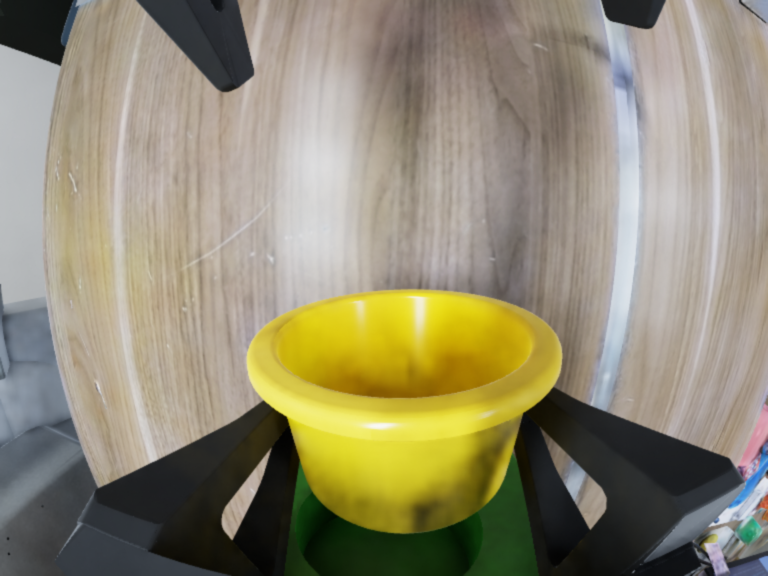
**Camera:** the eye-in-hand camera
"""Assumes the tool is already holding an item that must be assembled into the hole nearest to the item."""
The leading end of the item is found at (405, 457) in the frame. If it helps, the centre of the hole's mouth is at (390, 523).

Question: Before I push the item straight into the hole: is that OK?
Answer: No. Swing the item's back end 4° right and 5° away from the camera, pivoting on its leading end. Move the item 0.0032 m left. Then guide it straight in.
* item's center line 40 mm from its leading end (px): (404, 352)
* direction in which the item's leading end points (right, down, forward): [0.04, 0.97, 0.25]
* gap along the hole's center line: 0.0354 m
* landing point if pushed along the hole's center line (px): (398, 524)
